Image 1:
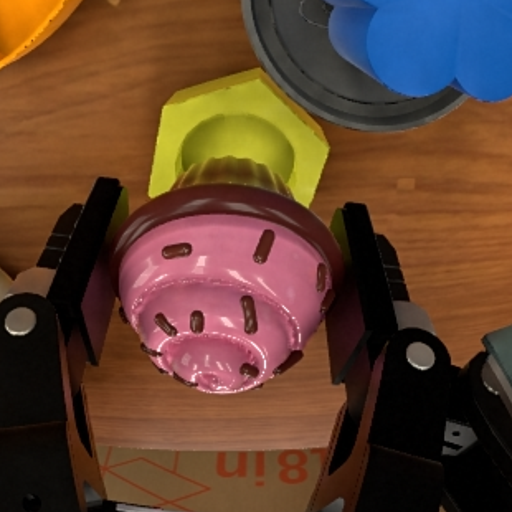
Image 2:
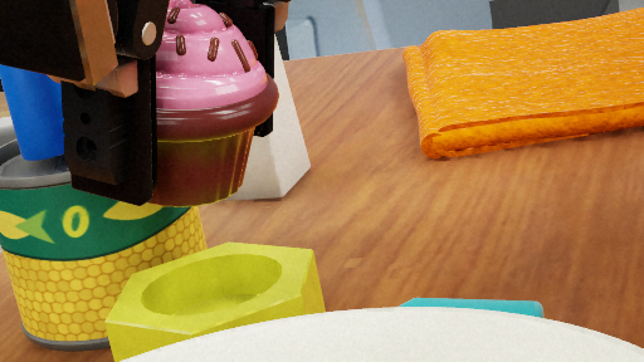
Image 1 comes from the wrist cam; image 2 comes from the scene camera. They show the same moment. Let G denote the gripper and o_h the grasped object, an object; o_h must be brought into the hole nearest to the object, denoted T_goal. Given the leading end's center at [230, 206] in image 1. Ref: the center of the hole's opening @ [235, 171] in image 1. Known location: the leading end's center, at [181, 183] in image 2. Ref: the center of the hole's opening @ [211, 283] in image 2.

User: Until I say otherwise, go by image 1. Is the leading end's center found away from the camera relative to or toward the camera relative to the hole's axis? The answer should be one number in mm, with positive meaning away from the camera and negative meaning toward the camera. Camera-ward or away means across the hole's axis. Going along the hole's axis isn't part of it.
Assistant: -2.2
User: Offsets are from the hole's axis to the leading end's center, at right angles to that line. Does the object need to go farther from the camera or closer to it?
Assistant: Farther from the camera, by 2.2 mm.
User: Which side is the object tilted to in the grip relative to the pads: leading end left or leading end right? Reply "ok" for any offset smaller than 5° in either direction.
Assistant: ok
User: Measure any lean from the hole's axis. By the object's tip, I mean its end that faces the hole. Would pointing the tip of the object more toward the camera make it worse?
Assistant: Yes
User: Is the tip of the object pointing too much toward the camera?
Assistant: Yes
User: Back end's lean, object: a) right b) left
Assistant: a
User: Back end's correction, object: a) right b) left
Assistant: b
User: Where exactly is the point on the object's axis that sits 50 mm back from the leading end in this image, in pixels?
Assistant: [218, 380]
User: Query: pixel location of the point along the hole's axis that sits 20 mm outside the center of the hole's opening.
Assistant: [232, 198]
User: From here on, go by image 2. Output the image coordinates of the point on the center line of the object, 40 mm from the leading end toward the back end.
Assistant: [180, 42]
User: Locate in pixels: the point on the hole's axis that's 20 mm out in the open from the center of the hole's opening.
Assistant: [196, 216]
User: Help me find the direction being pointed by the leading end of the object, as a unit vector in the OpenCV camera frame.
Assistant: [-0.03, 0.92, 0.38]
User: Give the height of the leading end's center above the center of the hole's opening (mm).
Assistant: 29.8 mm
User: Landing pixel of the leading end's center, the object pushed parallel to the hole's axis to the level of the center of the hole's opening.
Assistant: [204, 283]
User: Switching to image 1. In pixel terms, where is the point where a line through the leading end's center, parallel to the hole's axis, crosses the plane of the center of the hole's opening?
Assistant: [236, 165]
